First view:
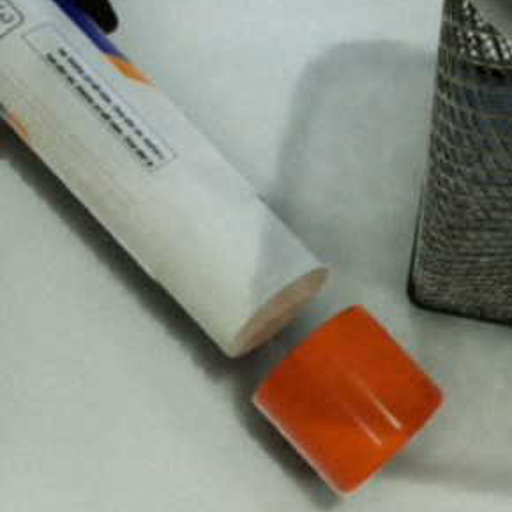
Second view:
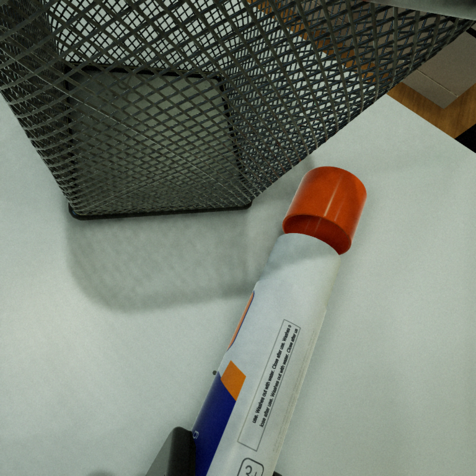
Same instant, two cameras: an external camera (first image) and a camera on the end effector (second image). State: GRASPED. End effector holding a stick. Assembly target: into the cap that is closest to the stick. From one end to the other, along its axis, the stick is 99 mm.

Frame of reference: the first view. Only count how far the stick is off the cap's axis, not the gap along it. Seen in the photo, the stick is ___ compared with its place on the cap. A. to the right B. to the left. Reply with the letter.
A
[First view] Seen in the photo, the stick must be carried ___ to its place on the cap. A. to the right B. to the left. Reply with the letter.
B
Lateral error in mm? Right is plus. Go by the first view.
1 mm
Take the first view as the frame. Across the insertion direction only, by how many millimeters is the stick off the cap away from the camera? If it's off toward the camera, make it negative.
-1 mm
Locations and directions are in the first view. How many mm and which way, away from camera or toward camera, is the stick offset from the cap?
1 mm toward the camera.
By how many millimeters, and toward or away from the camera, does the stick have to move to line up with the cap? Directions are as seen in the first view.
1 mm away from the camera.
